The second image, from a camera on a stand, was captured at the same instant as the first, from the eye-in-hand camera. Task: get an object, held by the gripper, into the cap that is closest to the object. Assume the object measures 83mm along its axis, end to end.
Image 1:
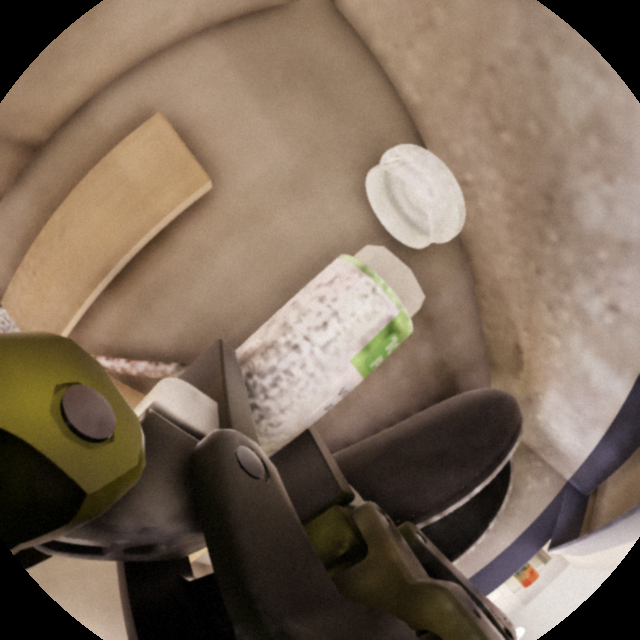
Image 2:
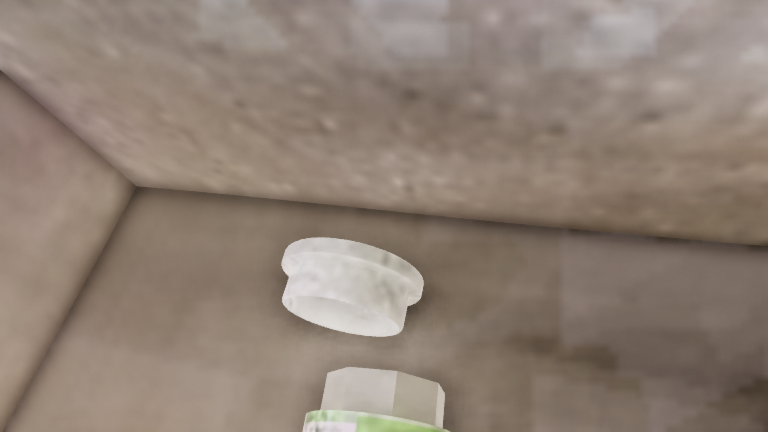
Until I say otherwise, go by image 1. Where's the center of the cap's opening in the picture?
(396, 209)
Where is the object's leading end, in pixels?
(394, 276)
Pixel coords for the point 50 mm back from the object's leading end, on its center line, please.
(262, 395)
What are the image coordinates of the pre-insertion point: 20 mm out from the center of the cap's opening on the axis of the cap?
(344, 243)
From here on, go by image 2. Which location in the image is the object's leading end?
(386, 383)
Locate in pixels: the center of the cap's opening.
(342, 316)
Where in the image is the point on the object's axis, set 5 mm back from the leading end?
(383, 409)
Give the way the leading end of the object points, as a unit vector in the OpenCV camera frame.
[0.14, -0.85, 0.50]
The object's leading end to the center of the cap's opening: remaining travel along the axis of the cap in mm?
13.4 mm
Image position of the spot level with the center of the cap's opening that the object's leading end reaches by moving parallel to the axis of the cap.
(399, 318)
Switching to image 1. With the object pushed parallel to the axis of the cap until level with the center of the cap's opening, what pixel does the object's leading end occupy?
(426, 252)
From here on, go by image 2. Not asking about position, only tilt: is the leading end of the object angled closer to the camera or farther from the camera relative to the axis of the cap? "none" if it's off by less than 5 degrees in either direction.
none
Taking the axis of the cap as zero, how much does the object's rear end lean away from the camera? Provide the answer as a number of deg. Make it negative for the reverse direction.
-4
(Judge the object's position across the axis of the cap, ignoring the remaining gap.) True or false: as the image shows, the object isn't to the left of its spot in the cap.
True
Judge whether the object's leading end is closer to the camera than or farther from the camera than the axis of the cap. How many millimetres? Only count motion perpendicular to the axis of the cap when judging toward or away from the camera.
Closer, 9.7 mm
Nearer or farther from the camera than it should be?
nearer
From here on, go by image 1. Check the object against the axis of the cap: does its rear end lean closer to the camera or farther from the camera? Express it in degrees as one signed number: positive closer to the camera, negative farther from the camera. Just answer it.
1
